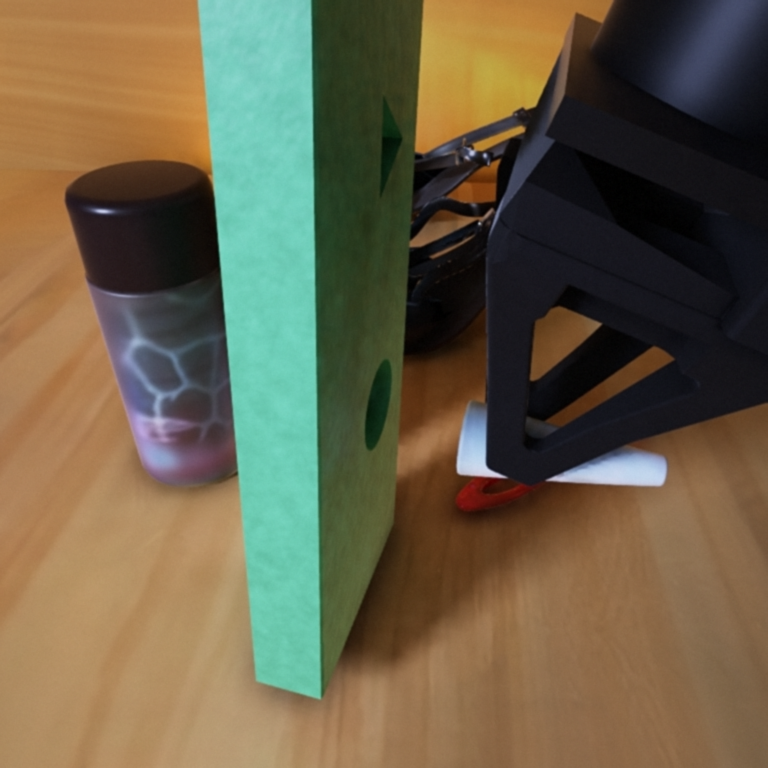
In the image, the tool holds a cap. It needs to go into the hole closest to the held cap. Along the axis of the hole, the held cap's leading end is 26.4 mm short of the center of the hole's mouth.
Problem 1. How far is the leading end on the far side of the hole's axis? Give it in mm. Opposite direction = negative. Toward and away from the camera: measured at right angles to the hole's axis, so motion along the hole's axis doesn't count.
3

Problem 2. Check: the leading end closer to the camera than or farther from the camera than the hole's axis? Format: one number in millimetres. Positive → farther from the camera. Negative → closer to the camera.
3

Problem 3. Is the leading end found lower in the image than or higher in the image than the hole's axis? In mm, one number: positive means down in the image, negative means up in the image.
5

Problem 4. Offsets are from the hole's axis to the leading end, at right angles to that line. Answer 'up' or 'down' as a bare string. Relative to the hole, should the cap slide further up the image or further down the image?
up
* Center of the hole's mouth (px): (379, 404)
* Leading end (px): (463, 436)
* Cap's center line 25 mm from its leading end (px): (549, 451)
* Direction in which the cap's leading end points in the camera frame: [-0.96, -0.15, 0.22]
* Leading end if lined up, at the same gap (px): (465, 419)
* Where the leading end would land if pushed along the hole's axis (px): (378, 421)
